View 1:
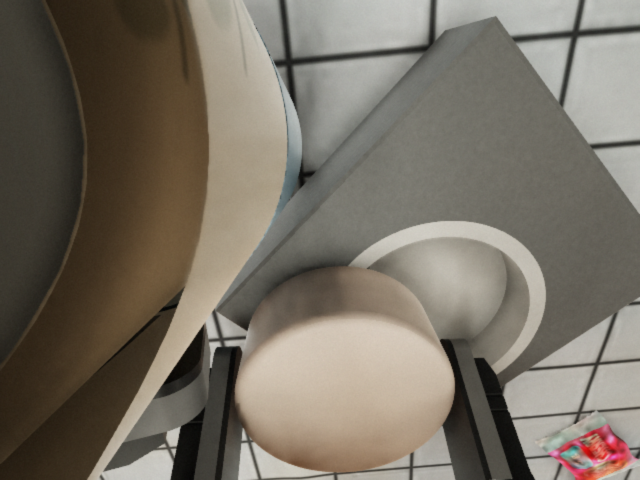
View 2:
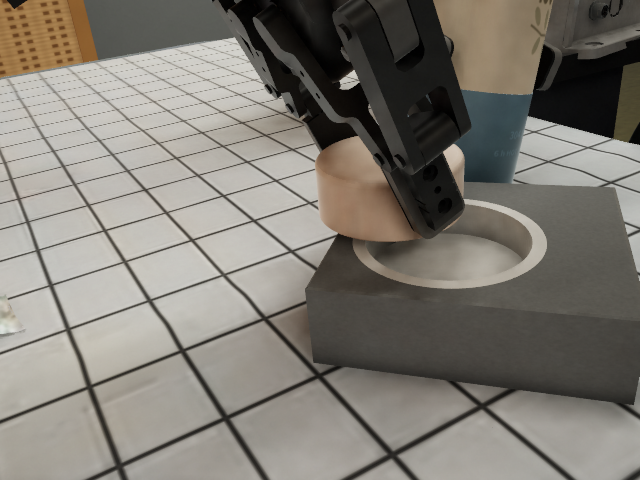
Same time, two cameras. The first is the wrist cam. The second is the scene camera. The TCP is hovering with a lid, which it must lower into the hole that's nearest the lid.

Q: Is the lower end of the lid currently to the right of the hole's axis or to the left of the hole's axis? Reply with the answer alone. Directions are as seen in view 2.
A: left
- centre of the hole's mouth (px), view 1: (432, 322)
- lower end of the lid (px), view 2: (389, 208)
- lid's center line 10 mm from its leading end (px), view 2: (389, 188)
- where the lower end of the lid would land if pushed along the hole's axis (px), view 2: (390, 213)
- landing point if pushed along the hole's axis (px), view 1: (338, 339)
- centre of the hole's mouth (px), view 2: (446, 237)
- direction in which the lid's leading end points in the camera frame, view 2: [0.08, 0.88, 0.46]
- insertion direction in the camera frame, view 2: [0.09, 0.88, 0.47]
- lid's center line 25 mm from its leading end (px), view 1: (345, 405)
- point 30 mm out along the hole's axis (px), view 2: (447, 168)
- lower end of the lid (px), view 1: (338, 344)
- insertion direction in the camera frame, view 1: [-0.03, -0.44, 0.90]
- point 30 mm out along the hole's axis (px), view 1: (468, 394)
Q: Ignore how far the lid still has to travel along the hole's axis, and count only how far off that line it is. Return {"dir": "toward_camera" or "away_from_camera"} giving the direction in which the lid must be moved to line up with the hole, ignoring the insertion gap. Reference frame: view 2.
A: {"dir": "toward_camera"}
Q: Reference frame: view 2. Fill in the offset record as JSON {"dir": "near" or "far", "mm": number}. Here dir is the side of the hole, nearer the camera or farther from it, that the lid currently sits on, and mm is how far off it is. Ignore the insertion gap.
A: {"dir": "far", "mm": 24.1}
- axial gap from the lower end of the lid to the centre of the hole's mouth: 2.1 mm
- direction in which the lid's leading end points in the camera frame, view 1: [-0.03, -0.43, 0.90]
